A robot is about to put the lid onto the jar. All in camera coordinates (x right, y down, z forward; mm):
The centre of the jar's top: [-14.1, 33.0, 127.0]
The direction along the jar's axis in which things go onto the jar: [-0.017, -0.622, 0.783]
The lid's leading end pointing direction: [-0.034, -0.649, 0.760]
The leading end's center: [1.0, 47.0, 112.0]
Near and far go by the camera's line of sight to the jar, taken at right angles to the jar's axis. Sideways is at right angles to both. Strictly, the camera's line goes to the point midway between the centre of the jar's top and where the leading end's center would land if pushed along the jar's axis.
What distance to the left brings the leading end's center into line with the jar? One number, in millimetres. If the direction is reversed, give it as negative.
14.8

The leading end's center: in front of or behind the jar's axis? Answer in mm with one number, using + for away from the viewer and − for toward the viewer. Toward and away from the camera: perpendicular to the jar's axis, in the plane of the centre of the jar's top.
0.8

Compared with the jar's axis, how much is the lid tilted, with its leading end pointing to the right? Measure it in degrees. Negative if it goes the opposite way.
-1

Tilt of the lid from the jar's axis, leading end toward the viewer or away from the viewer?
toward
